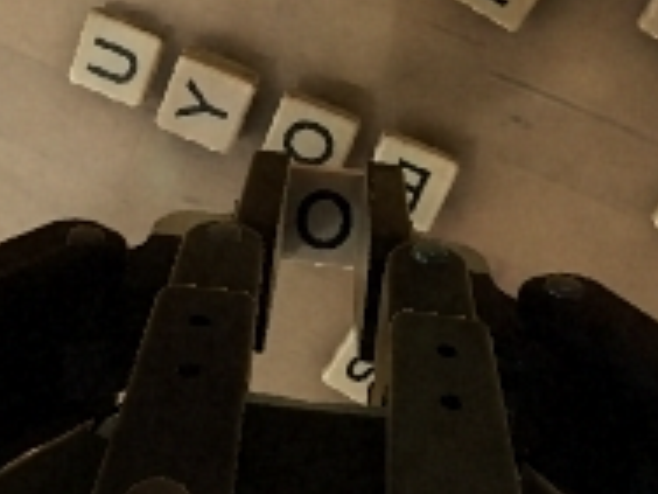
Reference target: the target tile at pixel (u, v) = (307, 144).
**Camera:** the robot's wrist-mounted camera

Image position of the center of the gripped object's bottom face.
(324, 212)

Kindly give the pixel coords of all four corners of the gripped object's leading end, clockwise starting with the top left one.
(281, 160), (377, 171), (366, 264), (272, 253)

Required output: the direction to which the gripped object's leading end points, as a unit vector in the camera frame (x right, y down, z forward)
[0.05, -0.11, 0.99]

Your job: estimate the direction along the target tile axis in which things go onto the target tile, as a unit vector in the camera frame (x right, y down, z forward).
[0.11, -0.26, 0.96]

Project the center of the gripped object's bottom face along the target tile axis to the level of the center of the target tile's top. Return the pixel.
(339, 158)

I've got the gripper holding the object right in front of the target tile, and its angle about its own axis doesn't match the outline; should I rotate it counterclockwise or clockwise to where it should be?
Rotate it 16° clockwise.

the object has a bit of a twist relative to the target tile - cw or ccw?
ccw

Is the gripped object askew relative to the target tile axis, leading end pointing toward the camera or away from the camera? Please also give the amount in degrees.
Hard to tell from this view: somewhere between 10 degrees toward and 18 degrees away. A closer look or another angle would help.

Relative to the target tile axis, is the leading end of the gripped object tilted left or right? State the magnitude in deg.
Hard to tell from this view: probably between 10 degrees left and 18 degrees right. A closer look or another angle would help.
